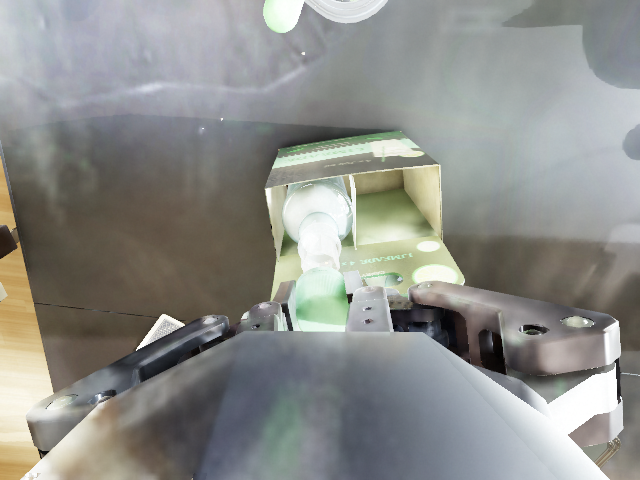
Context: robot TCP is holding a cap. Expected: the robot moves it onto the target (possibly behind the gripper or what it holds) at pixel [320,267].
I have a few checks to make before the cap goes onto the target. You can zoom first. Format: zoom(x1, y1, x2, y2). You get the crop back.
zoom(270, 240, 370, 340)
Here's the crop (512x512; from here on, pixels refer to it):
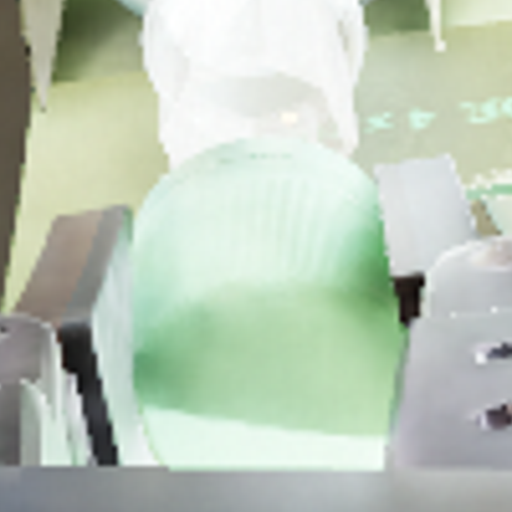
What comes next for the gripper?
It's lined up and straight, so guide it straight on.
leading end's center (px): (262, 246)
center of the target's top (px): (258, 139)
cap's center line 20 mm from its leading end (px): (274, 382)
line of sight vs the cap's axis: 35 degrees
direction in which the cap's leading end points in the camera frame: [-0.05, -0.46, 0.89]
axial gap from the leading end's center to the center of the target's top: 1.9 cm
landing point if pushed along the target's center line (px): (257, 140)
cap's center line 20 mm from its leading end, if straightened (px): (269, 382)
